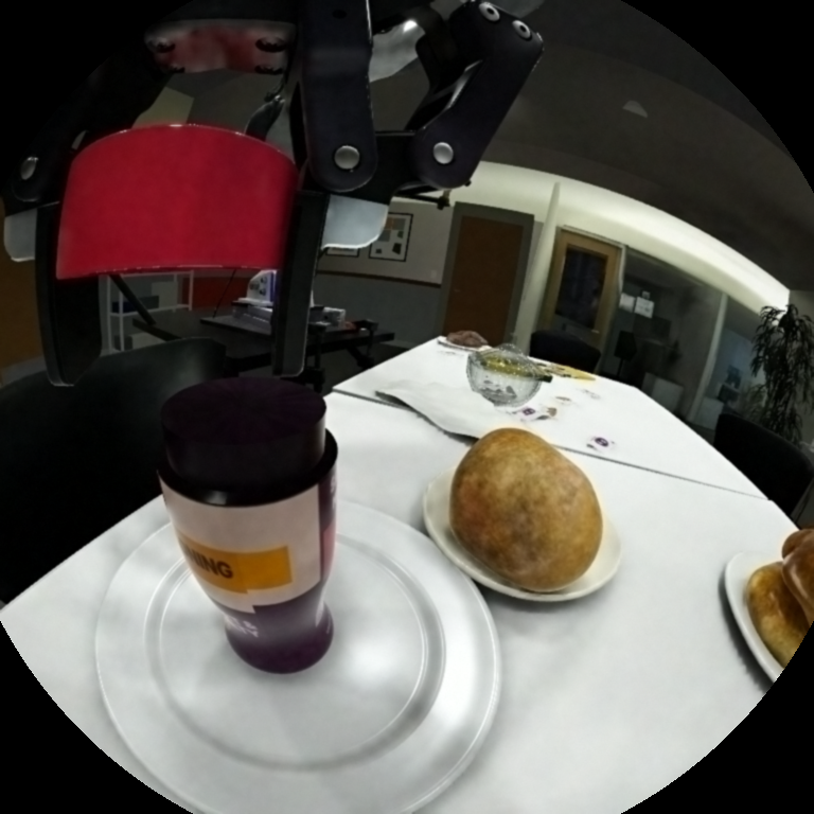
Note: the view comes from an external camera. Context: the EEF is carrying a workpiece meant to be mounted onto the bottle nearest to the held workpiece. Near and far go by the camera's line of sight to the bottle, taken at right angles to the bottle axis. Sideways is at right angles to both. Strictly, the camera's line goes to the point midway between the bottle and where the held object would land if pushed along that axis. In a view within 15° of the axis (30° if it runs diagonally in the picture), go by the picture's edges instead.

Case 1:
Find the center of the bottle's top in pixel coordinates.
(243, 402)
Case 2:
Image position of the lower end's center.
(170, 269)
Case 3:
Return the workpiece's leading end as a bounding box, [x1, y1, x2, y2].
[56, 265, 282, 279]
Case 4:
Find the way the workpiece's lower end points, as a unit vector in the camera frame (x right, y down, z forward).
[-0.16, 0.92, 0.36]
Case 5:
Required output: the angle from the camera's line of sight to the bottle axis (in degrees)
68
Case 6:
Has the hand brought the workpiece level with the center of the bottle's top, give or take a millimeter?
No
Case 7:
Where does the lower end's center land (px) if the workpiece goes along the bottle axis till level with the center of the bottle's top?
(174, 412)
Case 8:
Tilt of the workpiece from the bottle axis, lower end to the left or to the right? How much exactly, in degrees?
0°
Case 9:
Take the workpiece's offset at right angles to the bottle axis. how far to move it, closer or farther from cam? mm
farther, 1.9 mm
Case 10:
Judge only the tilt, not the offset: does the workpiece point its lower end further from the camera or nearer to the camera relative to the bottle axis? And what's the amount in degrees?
0°
